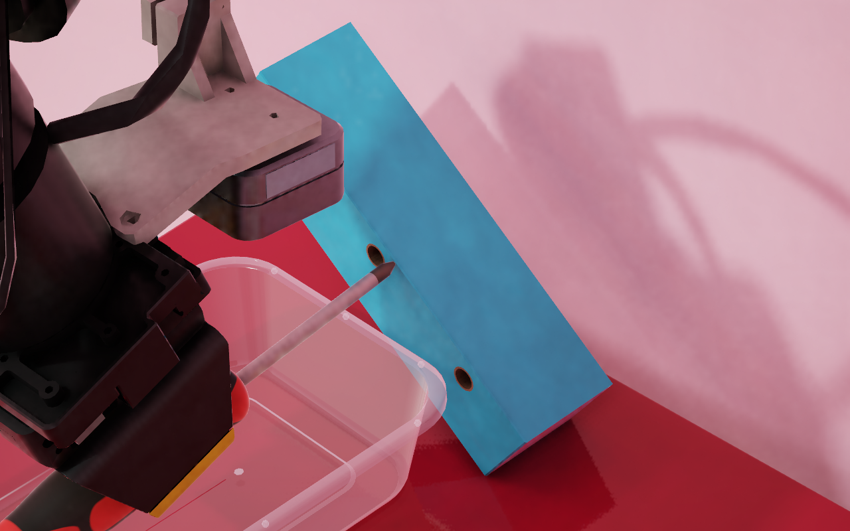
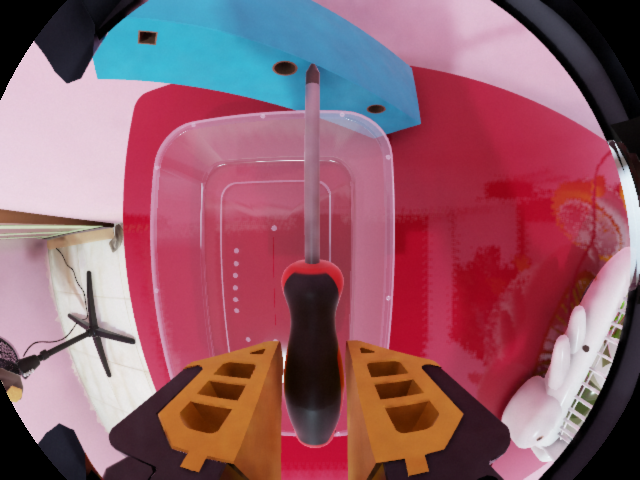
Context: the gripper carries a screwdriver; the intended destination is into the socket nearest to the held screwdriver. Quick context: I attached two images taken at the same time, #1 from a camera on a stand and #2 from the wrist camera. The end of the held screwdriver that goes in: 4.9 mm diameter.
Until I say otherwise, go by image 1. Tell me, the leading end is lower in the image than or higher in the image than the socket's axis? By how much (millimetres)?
lower, 5 mm
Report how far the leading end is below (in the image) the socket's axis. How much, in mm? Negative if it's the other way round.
5
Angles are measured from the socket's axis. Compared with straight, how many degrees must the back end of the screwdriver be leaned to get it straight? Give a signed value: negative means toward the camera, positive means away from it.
-5.0°
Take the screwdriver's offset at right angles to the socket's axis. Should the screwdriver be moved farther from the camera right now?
Yes
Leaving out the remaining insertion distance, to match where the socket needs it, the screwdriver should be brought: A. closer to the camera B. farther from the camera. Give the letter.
B
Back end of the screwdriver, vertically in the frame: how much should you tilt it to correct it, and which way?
5.2°, up
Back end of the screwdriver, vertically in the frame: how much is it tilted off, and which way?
5.2°, down
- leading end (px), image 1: (394, 262)
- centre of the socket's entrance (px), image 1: (375, 256)
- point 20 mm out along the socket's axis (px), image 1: (329, 284)
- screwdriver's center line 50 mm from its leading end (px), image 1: (279, 350)
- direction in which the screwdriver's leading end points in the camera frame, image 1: [0.72, -0.55, 0.43]
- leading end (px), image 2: (312, 64)
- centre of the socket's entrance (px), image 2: (284, 68)
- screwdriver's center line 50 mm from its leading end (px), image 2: (311, 205)
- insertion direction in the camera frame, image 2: [0.00, -1.00, -0.03]
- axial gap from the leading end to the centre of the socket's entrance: 1 mm
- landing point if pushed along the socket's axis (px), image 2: (312, 63)
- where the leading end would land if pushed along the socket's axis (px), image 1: (395, 262)
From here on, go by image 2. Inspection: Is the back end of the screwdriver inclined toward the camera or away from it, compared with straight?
The back end is inclined 7.2° away from the camera.
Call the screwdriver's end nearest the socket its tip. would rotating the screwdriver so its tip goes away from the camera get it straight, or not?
yes
